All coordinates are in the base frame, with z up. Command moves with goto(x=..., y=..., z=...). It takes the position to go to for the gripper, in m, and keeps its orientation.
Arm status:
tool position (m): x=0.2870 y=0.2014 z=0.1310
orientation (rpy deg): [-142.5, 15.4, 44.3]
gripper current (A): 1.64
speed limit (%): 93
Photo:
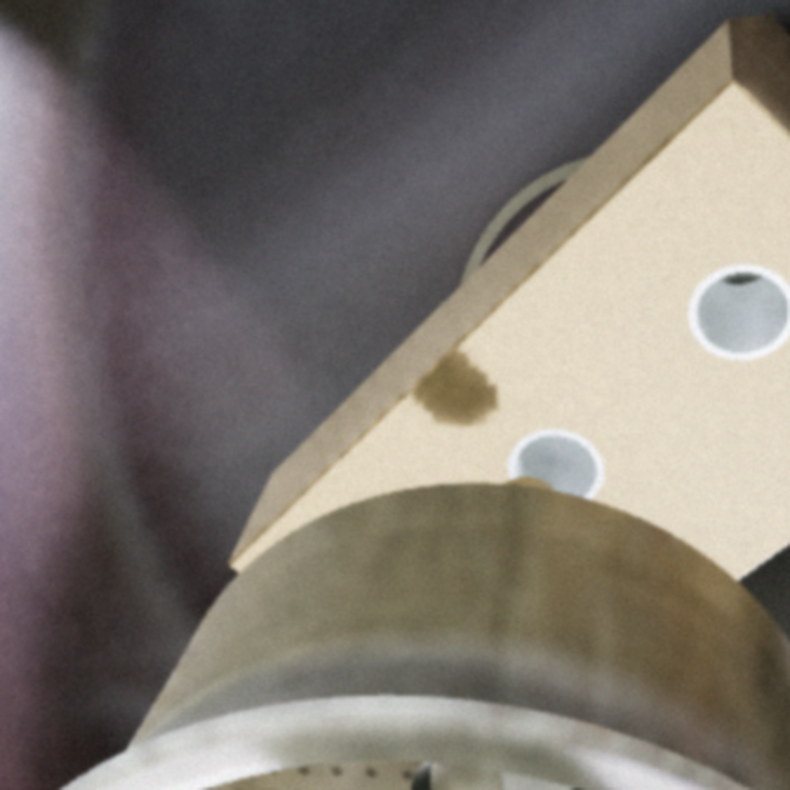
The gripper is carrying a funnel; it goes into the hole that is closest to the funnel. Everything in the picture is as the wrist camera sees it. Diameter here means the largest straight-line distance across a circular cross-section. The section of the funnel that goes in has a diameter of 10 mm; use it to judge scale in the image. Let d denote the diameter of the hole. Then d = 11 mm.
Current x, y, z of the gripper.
x=0.2870 y=0.2014 z=0.1310
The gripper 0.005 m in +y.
goto(x=0.2870, y=0.2064, z=0.1310)
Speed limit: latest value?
93%
